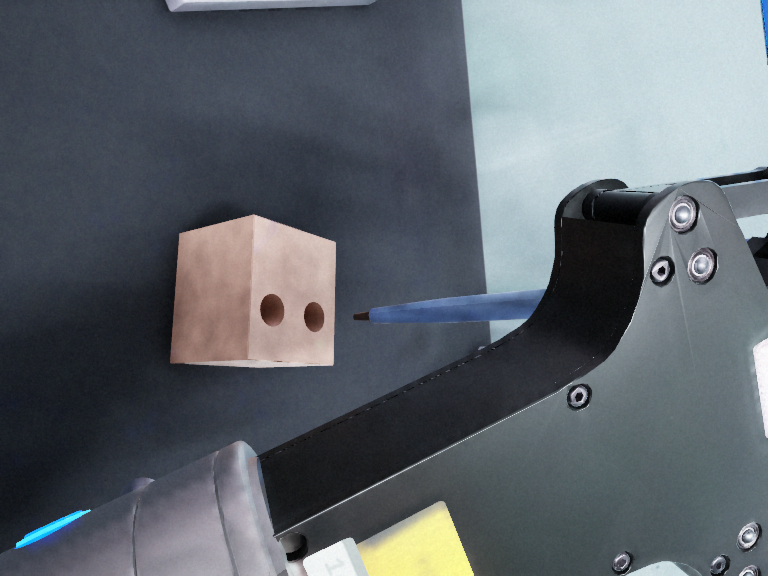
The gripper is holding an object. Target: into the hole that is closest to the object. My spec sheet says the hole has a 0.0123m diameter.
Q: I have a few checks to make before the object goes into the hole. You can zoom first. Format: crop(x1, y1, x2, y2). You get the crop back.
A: crop(290, 230, 430, 370)
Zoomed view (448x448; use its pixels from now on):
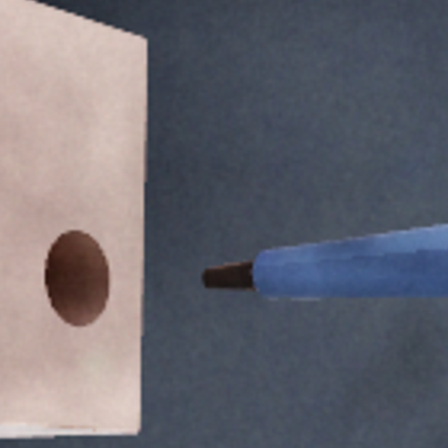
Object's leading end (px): [209, 278]
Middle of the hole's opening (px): [78, 278]
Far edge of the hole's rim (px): [110, 275]
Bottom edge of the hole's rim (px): [82, 326]
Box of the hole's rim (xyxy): [44, 230, 110, 326]
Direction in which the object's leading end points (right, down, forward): [-0.81, 0.09, 0.58]
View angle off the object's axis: 52 deg
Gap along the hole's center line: 18.9 mm
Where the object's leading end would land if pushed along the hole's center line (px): [91, 289]
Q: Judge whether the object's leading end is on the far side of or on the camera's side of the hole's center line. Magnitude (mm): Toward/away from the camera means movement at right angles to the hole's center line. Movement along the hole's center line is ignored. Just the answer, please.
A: 2.4 mm to the far side
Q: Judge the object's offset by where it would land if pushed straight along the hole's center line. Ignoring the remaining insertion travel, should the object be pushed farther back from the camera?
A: No.
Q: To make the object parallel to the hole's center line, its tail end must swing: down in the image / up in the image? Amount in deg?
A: 1 deg up
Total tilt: 1 deg
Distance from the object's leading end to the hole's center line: 2.8 mm
